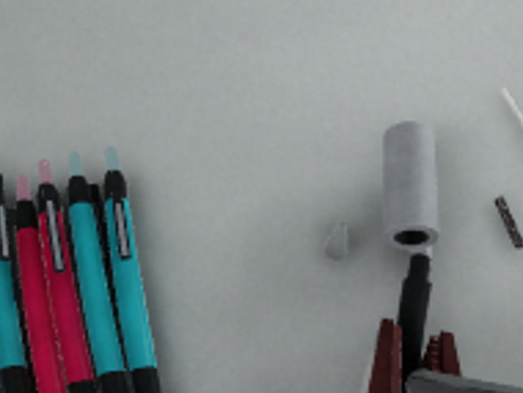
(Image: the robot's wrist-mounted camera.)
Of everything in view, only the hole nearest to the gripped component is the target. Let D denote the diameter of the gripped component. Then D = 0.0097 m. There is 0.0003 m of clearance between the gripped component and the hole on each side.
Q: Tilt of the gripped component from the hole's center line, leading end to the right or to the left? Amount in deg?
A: Right, 9 deg

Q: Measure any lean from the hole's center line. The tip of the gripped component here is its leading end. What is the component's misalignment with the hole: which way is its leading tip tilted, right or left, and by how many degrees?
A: Right, 9 degrees

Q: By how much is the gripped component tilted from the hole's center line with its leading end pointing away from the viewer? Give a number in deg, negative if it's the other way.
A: -3

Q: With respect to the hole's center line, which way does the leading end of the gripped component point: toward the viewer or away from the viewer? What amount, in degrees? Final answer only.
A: Toward, 3 deg
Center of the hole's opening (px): (411, 237)
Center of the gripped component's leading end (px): (420, 257)
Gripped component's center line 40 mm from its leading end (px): (403, 374)
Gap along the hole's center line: 10 mm
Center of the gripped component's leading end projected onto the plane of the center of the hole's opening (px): (419, 230)
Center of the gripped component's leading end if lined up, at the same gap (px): (412, 264)
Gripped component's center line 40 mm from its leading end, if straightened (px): (424, 373)
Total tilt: 10 deg
